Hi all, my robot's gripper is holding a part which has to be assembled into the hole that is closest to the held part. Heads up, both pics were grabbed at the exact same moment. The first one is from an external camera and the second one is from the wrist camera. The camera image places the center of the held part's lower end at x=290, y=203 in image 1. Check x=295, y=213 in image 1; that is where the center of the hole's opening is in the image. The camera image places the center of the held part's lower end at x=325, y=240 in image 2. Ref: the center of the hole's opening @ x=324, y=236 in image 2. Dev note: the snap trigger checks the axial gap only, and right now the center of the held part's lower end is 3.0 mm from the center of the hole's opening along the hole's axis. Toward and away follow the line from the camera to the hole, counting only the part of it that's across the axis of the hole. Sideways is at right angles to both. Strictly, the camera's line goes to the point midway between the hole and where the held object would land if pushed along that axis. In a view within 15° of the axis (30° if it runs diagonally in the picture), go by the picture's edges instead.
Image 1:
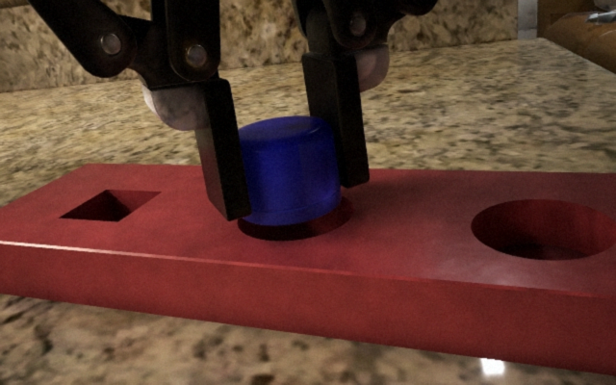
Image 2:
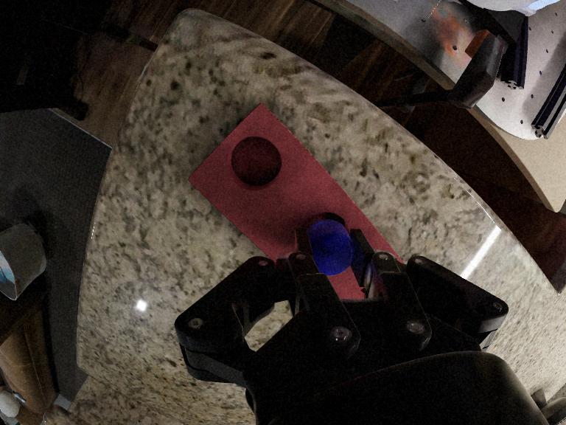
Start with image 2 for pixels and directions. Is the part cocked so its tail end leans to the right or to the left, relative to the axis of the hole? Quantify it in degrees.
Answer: 0°
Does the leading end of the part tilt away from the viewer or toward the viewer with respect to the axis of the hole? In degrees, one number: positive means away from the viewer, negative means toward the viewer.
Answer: -1
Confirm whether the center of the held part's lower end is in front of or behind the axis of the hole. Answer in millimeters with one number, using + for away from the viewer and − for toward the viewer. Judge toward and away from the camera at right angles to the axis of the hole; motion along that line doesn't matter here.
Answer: 1.8
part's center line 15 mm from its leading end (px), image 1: x=282, y=155
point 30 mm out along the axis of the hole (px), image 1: x=282, y=115
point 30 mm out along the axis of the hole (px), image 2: x=331, y=257
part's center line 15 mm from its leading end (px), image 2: x=329, y=250
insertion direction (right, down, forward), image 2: [0.01, -0.32, 0.95]
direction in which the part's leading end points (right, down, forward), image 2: [-0.01, -0.33, 0.94]
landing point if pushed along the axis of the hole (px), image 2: x=325, y=238
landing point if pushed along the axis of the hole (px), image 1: x=291, y=212
